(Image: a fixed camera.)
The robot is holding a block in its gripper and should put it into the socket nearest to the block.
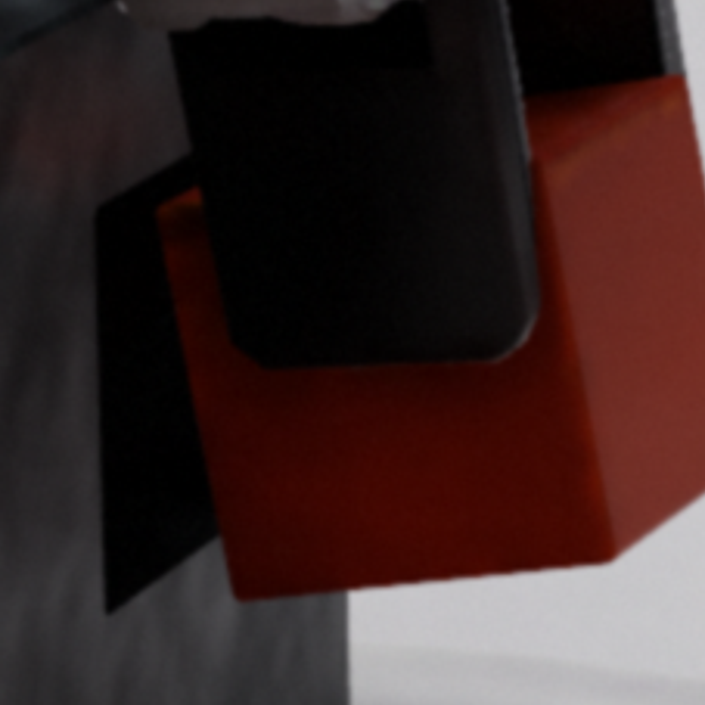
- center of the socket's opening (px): (182, 360)
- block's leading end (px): (275, 357)
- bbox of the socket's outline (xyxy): [93, 112, 265, 618]
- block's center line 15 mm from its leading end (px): (471, 334)
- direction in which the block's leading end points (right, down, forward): [-0.91, 0.12, 0.40]
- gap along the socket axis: 7.8 mm
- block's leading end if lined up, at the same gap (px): (286, 369)
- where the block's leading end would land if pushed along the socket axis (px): (171, 348)

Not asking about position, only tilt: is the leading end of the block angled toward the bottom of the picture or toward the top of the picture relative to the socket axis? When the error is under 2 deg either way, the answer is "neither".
down

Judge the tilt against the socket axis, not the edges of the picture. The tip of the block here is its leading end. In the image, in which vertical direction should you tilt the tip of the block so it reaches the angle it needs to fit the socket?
Up

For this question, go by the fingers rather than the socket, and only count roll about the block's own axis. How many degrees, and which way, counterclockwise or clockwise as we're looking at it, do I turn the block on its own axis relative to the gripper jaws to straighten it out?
9 degrees counterclockwise

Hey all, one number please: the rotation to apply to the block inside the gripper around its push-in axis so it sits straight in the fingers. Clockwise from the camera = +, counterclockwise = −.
-9°

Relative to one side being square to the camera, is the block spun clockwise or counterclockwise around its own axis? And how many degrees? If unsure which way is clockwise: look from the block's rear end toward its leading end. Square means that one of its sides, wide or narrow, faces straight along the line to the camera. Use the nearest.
11 deg counterclockwise

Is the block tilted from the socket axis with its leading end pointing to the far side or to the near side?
far side

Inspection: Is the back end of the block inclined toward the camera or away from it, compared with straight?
The back end is inclined 5° toward the camera.

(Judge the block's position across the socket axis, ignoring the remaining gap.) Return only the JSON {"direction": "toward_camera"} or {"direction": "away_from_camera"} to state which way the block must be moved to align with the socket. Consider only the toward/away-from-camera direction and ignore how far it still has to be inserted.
{"direction": "away_from_camera"}

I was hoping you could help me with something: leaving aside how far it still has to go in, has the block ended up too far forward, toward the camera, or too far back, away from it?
forward
